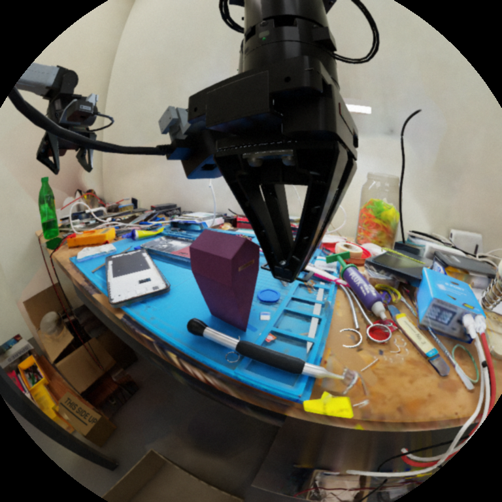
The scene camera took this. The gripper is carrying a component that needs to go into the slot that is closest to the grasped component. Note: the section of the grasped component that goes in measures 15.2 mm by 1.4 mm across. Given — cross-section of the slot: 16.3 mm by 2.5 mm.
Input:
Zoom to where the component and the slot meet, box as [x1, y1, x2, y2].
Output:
[180, 180, 310, 310]
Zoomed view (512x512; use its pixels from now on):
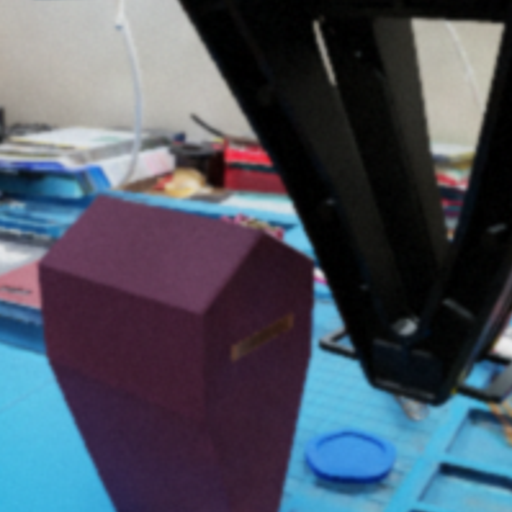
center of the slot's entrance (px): (263, 336)
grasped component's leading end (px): (338, 331)
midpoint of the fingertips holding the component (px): (425, 360)
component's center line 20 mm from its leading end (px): (443, 362)
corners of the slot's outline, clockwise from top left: (236, 344), (288, 315), (288, 328), (236, 357)
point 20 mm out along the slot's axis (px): (360, 365)
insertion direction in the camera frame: [-0.83, -0.21, 0.52]
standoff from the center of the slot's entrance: 14.0 mm
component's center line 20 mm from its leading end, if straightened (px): (443, 360)
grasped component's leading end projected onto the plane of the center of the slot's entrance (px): (272, 312)
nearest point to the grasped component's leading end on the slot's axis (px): (329, 356)
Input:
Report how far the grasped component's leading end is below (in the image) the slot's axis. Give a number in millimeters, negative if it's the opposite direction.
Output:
-4.5
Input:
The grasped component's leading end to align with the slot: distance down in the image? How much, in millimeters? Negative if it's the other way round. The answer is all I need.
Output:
4.5
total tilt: 1°
